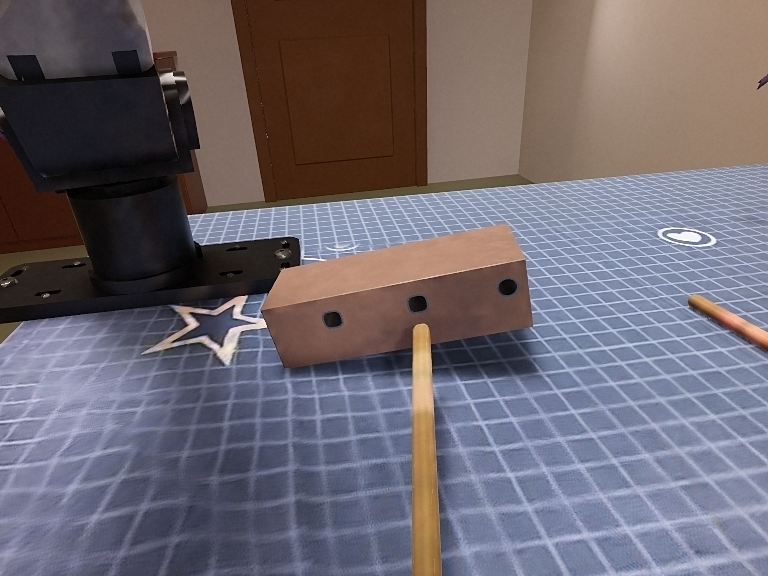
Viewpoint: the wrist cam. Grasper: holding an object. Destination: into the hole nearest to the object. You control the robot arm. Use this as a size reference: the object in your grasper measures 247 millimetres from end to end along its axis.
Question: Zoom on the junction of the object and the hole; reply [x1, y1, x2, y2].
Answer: [370, 290, 470, 390]
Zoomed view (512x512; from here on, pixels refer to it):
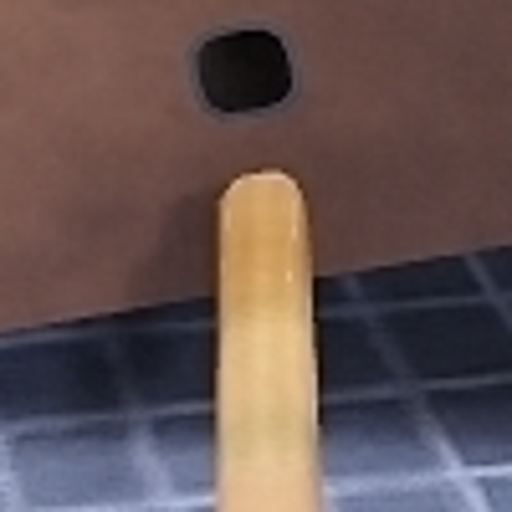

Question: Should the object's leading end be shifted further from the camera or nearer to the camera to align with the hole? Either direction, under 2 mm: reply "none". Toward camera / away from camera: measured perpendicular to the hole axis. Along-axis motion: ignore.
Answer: nearer

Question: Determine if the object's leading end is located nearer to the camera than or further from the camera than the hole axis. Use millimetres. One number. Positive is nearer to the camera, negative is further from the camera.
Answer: -3.0

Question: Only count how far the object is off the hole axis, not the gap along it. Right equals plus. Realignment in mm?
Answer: -1.3 mm

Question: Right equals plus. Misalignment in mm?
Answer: 1.3 mm

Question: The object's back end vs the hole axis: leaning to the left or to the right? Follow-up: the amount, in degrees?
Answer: 0 deg

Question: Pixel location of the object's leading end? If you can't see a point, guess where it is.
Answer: (263, 197)

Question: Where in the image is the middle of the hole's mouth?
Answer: (244, 71)

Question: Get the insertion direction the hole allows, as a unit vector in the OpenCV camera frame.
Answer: [0.05, -0.47, 0.88]

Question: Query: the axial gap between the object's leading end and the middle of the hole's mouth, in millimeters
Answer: 15.7 mm

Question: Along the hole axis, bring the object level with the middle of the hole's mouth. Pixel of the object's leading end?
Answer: (260, 101)
